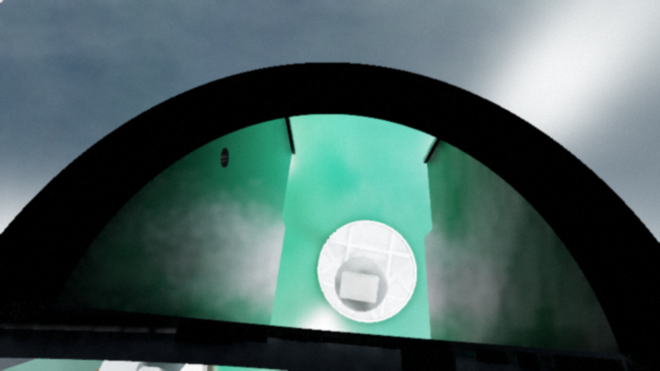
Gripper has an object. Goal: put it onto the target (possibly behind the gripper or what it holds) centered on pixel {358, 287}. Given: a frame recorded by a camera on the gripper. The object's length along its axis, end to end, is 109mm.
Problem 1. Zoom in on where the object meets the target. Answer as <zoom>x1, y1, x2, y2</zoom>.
<zoom>260, 131, 500, 371</zoom>
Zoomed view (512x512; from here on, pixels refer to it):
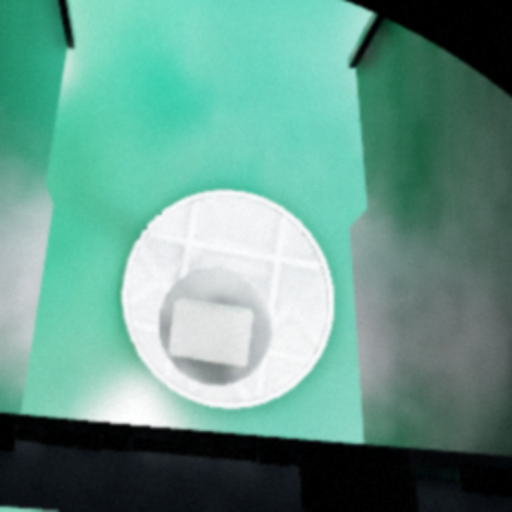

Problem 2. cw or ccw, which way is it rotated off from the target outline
ccw

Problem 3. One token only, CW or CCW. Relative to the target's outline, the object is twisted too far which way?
CCW

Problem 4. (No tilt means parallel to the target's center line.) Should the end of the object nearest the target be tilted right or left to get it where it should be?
right

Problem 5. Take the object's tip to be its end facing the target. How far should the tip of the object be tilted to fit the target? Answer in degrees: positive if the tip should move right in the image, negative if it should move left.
+6°

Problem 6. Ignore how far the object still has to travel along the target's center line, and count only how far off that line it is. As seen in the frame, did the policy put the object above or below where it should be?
Above

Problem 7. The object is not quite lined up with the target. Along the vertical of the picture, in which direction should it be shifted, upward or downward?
Downward

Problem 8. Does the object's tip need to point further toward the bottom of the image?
No

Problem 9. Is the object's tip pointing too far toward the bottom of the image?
Yes
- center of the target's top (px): [210, 333]
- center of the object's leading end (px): [195, 325]
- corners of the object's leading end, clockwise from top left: [43, 203], [359, 228], [378, 472], [4, 439]
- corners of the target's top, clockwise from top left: [174, 297], [255, 312], [247, 370], [165, 354]
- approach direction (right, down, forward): [0.11, 0.21, 0.97]
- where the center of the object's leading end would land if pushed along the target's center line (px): [200, 310]
